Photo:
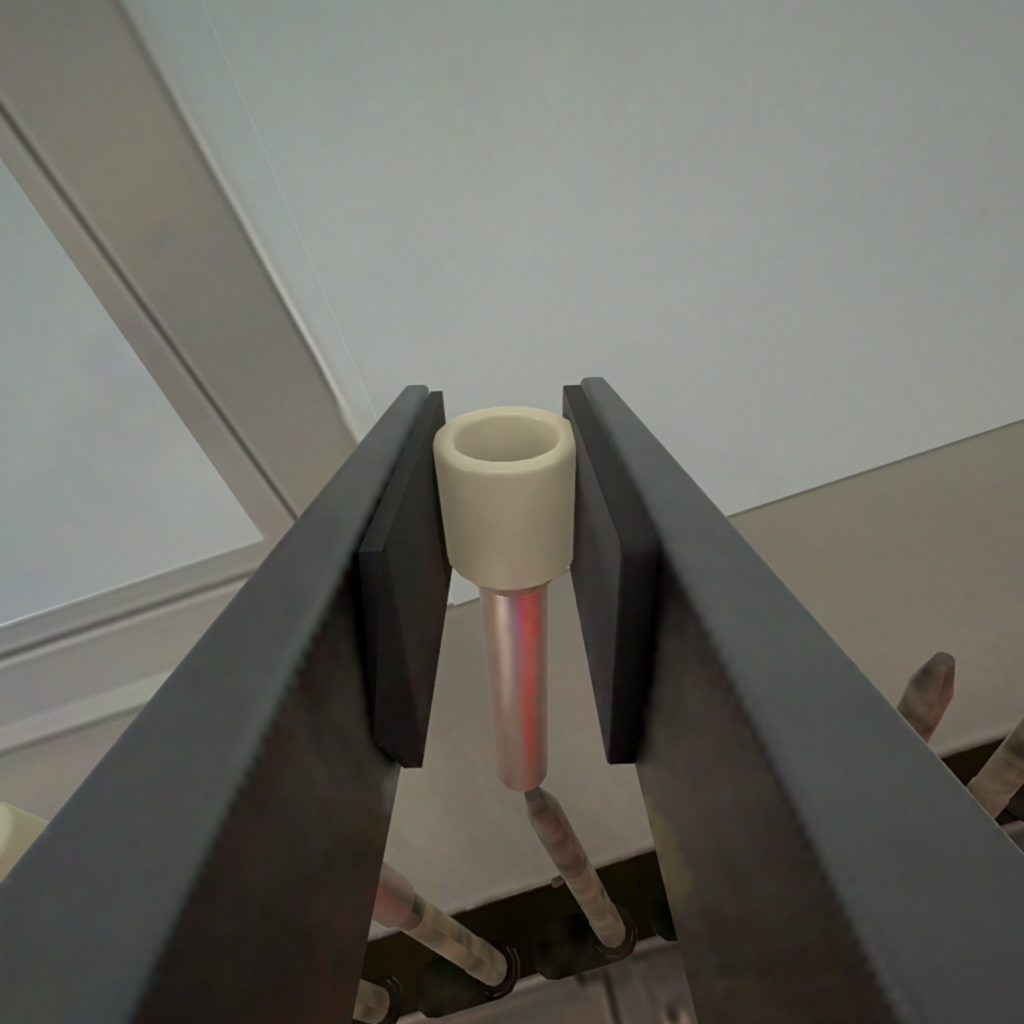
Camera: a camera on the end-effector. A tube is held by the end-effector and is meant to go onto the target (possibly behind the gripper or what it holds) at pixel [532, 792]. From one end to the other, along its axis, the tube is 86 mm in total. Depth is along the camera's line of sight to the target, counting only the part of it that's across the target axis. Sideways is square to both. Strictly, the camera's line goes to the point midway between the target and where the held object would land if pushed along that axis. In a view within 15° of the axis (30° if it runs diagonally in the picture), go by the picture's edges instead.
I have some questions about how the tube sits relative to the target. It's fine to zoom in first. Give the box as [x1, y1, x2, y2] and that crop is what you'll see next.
[420, 650, 580, 810]
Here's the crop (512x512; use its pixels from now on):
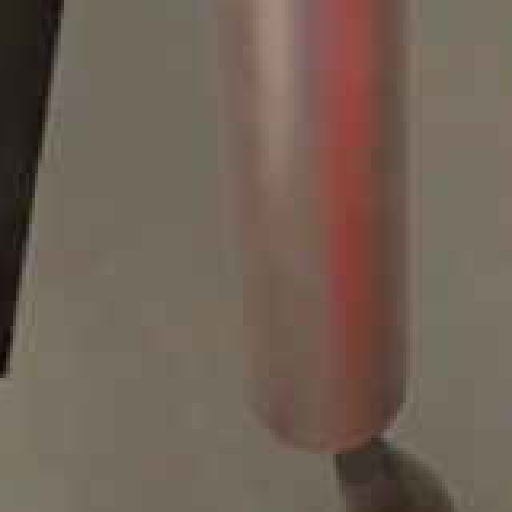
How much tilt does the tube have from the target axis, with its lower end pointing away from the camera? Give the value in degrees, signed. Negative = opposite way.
-0.3
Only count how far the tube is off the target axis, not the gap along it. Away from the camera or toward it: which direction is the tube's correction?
Toward the camera.
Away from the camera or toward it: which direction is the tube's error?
Away from the camera.
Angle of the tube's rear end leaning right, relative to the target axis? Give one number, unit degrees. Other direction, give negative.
14.1
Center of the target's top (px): (360, 455)
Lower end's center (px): (326, 372)
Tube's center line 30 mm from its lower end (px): (313, 111)
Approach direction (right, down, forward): [0.25, 0.73, 0.64]
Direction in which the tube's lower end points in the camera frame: [0.04, 0.83, 0.56]
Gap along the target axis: 5.6 mm
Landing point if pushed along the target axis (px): (343, 403)
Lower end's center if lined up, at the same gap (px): (342, 424)
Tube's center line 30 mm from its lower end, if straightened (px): (213, 169)
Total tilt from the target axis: 14.1°
